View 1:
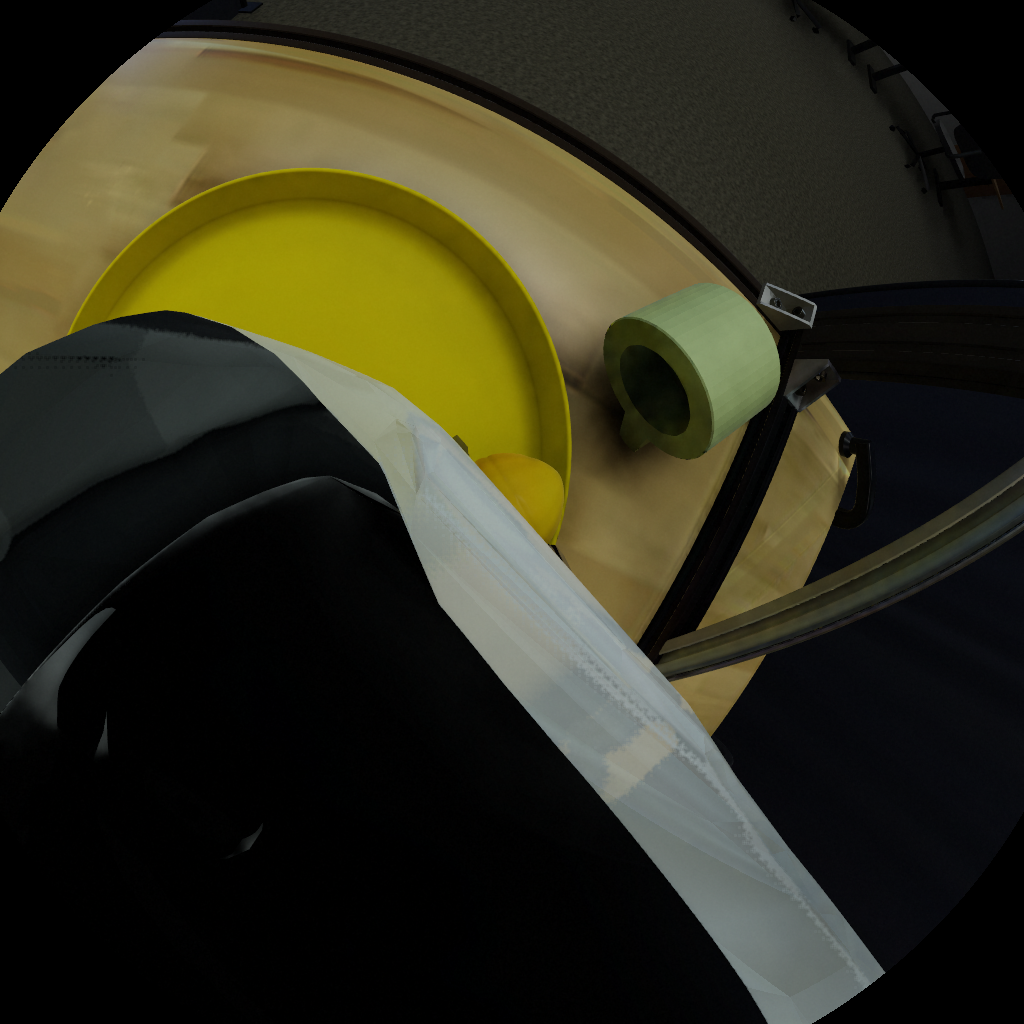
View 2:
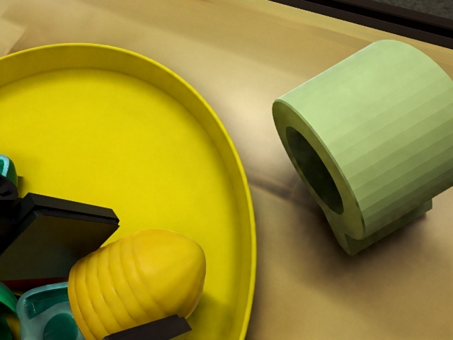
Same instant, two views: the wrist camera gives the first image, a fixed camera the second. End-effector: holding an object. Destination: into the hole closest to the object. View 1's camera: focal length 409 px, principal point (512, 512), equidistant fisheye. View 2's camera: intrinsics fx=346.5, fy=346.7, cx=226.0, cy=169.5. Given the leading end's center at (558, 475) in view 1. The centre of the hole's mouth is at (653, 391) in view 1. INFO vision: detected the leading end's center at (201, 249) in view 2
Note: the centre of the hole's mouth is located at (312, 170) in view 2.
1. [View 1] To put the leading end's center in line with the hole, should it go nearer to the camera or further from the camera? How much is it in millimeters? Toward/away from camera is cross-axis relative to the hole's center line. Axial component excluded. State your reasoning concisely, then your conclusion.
View 1: leading end at (558, 475), hole at (653, 391)
View 2: leading end at (201, 249), hole at (312, 170)
Let g be the gap along the axis, d the offset away from view 1's camera, and s the offset downward in view 1
s ≈ 7.6 mm
In view 1 it looks 41.6 mm out along the axis: 0.85 g + 0.53 d - 0.01 s = 41.6
In view 2 it looks 4.3 mm across the axis (down is positive): 0.56 d + 0.83 s = 4.3
Solving: g = 51.3 mm, d = -3.6 mm
=> 3.6 mm further
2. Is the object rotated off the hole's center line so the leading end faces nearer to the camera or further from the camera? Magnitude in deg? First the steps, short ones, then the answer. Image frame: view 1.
If it were straight, the object would be seen about 76° from end-on
It's seen about 80° from end-on
Its back end leans 80 - 76 = 4° further from the camera, so its leading end points nearer to the camera
=> 4° nearer
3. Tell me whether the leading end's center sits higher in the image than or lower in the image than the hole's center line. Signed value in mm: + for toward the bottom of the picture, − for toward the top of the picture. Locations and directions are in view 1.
7.6
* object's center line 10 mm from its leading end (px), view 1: (533, 490)
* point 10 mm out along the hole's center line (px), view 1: (634, 402)
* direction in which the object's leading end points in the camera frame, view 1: [0.85, -0.53, 0.03]
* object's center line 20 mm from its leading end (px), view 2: (155, 277)
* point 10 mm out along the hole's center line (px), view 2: (290, 183)
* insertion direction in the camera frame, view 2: [0.86, -0.50, 0.01]
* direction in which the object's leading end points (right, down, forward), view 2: [0.84, -0.53, -0.06]
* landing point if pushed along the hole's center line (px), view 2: (322, 178)
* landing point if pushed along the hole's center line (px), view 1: (667, 405)
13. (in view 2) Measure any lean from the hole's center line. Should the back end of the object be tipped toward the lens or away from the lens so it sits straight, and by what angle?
Toward the lens, 4°
